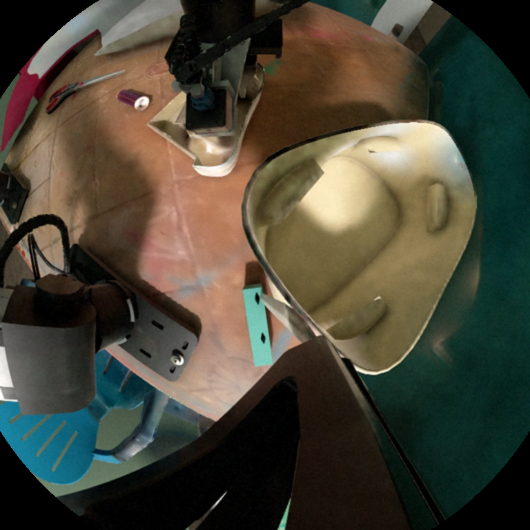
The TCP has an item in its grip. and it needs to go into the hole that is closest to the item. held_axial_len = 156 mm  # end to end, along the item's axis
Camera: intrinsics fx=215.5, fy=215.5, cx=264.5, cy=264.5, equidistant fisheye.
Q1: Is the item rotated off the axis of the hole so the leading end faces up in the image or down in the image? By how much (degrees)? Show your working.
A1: Leading end at (261, 296)
50 mm back along its center line: (269, 304)
If it were straight, that would be at (263, 309)
The difference has a component of 4.7 px up in the image
At about 1.53 px/mm, that's 4.7 / 1.53 = 3.1 mm
Its back end leans asin(3.1 / 50) = 4° that way, so its leading end points down in the image
=> 4° down
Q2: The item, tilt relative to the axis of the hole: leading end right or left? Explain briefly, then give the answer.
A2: Leading end at (261, 296)
50 mm back along its center line: (269, 304)
If it were straight, that would be at (263, 309)
The difference has a component of 6.7 px right
At about 1.57 px/mm, that's 6.7 / 1.57 = 4.3 mm
Its back end leans asin(4.3 / 50) = 5° that way, so its leading end points left
=> left
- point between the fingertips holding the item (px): (320, 358)
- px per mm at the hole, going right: 1.1
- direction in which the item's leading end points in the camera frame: [-0.12, 0.05, 0.99]
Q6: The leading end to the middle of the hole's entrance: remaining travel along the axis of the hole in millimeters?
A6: Can't tell exactly from nearly end-on: roughly 0 to 8 mm. A look from the side would settle it.
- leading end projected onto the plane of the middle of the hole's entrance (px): (261, 296)
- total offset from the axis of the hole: 4.0 mm
